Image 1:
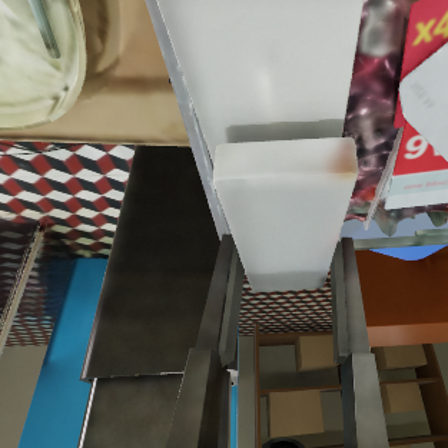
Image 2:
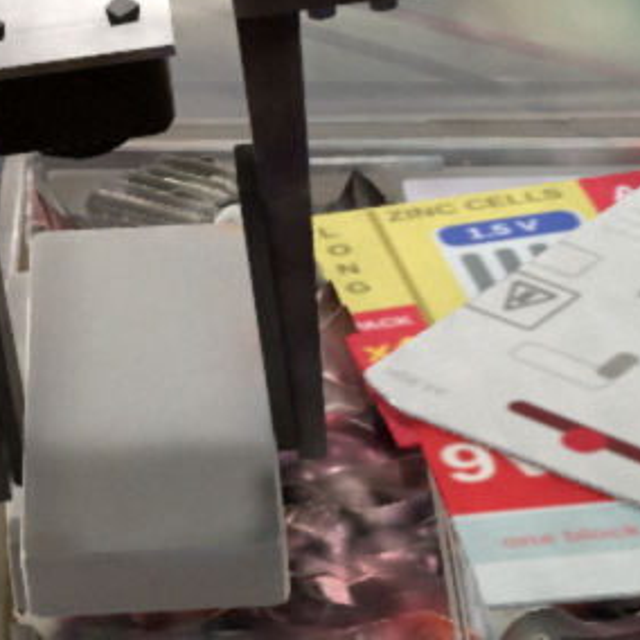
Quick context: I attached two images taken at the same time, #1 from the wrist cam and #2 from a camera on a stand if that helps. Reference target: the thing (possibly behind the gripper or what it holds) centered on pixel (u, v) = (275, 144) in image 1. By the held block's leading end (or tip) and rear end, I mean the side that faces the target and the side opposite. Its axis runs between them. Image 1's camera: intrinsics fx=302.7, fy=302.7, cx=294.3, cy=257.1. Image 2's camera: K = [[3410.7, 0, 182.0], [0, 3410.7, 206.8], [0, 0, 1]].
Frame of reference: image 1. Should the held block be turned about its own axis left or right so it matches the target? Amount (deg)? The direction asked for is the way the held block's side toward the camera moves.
Left, 1.2°
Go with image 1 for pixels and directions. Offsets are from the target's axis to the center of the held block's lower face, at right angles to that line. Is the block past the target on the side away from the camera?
Yes
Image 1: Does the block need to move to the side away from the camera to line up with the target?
No
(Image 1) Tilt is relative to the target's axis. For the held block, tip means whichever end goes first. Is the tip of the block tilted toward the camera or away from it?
toward
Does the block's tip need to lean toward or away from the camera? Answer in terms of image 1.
It needs to lean away from the camera.
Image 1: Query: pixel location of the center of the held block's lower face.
(287,227)
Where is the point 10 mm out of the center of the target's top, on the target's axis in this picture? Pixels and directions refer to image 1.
(276,169)
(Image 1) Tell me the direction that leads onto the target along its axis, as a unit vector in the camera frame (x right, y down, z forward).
[-0.08, -0.88, 0.47]
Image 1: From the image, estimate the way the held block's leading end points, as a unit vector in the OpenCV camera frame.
[-0.07, -0.91, 0.42]
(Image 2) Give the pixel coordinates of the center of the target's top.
(137,388)
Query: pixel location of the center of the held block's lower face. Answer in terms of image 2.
(154,433)
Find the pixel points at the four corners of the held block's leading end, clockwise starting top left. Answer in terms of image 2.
(36,284), (263,275), (290,606), (27,617)
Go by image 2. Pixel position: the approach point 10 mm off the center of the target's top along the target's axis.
(134,331)
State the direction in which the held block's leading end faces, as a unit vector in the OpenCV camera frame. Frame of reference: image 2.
[0.04, 0.86, 0.51]
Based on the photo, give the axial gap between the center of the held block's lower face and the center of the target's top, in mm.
10 mm
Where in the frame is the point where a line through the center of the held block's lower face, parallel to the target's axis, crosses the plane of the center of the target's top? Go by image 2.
(156,490)
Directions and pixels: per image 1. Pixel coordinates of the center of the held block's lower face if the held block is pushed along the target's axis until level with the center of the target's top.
(285,206)
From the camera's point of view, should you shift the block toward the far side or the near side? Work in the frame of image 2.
The far side
